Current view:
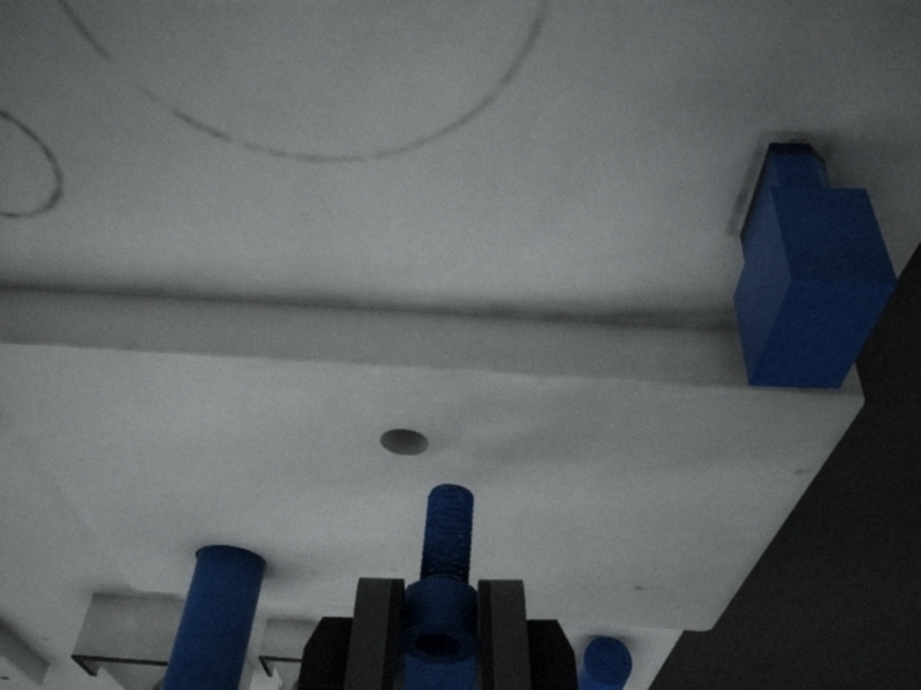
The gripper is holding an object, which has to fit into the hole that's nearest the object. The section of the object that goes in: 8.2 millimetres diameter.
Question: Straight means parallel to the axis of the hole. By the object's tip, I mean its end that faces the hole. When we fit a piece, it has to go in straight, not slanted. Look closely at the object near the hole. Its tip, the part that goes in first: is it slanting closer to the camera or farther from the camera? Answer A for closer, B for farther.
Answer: B
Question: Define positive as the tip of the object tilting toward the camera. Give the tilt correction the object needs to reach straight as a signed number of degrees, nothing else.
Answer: 10
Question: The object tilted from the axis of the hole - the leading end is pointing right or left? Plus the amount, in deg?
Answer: 0 deg
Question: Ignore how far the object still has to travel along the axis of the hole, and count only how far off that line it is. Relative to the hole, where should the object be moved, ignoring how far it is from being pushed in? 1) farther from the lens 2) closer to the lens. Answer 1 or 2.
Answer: 2
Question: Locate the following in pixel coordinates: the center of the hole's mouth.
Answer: (404, 443)
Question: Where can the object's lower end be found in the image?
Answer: (451, 495)
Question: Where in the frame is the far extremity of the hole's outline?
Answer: (403, 455)
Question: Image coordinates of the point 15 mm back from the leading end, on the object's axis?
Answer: (445, 568)
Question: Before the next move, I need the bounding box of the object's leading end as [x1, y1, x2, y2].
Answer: [428, 481, 474, 509]
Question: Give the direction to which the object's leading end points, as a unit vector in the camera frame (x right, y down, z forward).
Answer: [0.06, -0.67, 0.74]
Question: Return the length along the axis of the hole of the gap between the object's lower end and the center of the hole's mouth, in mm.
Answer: 9
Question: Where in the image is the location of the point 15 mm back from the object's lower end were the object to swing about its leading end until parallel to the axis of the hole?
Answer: (444, 575)
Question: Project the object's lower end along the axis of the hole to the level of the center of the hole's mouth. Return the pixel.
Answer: (455, 452)
